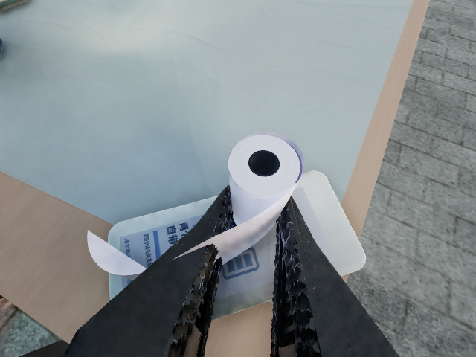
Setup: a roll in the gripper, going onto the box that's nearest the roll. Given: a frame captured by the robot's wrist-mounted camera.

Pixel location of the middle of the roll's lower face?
(223, 240)

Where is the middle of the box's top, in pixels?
(235, 244)

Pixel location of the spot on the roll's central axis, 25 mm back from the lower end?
(219, 229)

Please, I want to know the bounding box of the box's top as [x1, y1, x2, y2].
[106, 167, 371, 354]

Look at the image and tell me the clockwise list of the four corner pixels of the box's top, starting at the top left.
(106, 225), (322, 167), (371, 264), (111, 354)

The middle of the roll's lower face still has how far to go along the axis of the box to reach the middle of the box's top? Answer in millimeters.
Can't tell exactly when looking along the axis: roughly 0 to 12 mm. A side view would help.

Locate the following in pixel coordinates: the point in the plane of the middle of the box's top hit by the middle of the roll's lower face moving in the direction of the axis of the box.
(223, 241)

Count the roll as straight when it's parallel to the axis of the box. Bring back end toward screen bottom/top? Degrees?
Toward screen bottom, 4°

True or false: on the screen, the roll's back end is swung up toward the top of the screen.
True

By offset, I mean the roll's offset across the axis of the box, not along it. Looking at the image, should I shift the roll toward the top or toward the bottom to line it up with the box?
Shift it toward the bottom of the image.

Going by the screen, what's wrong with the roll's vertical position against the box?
It's high

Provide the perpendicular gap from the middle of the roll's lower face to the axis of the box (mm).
7.3
